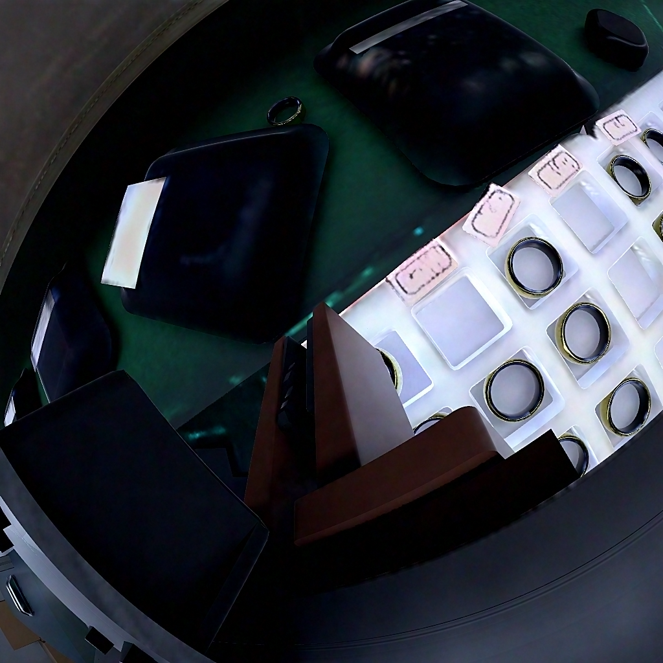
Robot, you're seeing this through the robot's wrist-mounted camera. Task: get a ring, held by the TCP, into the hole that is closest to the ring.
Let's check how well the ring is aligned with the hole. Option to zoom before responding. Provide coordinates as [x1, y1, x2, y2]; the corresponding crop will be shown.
[320, 300, 530, 510]
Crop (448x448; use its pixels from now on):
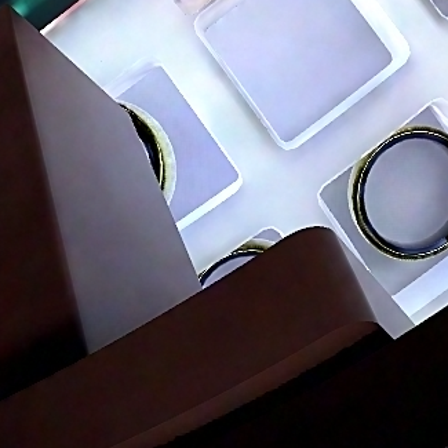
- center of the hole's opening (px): (134, 163)
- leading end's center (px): (107, 171)
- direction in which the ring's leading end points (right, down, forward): [0.46, 0.07, 0.89]
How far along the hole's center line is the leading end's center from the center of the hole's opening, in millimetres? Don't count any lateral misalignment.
Unclear when looking along the axis: probably 0 to 11 mm. A look from the side would settle it.
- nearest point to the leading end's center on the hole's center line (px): (125, 166)
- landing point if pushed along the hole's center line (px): (117, 168)
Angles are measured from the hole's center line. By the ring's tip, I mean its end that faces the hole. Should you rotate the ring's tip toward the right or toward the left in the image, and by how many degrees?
Toward the left, 7°
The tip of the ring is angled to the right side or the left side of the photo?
It is angled to the right side.
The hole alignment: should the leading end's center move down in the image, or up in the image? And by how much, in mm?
up, 1 mm
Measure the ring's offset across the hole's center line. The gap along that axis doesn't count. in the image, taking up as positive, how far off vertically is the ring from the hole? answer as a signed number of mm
-1 mm
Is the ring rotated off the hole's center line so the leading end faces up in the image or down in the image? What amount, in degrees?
0°
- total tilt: 7°
